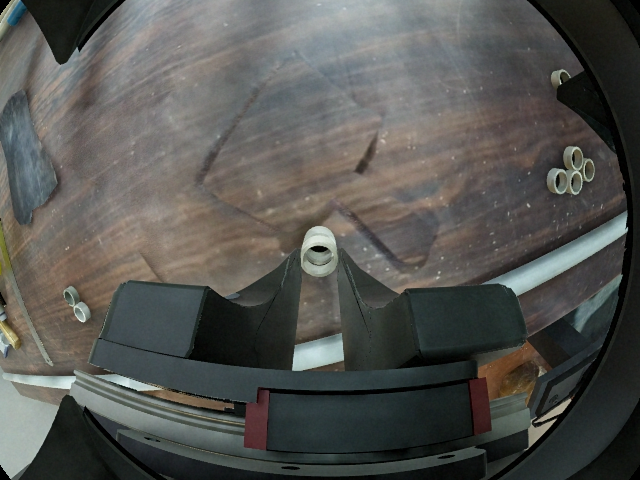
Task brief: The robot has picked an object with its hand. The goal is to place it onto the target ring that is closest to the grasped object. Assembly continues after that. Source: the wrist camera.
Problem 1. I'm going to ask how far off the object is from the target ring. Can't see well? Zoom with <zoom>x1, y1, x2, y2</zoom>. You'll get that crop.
<zoom>260, 190, 360, 290</zoom>
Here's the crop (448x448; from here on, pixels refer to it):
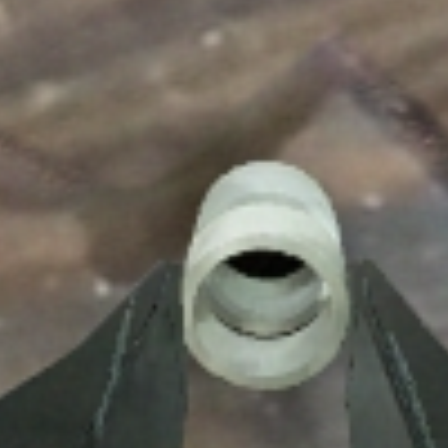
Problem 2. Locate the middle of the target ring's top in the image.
[265, 264]
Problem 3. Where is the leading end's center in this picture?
[265, 279]
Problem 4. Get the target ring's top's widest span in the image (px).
154
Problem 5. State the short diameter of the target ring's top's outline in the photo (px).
143
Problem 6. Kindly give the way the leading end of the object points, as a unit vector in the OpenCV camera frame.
[0.03, -0.36, 0.93]
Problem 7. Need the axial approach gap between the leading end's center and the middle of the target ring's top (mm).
10.6
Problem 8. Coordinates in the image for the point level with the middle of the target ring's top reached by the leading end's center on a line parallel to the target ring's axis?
[267, 253]
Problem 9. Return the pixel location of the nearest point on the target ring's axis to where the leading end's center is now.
[263, 290]
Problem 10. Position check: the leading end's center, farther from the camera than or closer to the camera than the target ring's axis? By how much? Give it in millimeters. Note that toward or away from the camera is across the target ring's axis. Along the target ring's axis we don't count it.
1.6 mm closer
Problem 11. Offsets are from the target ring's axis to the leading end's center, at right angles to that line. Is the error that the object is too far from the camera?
No
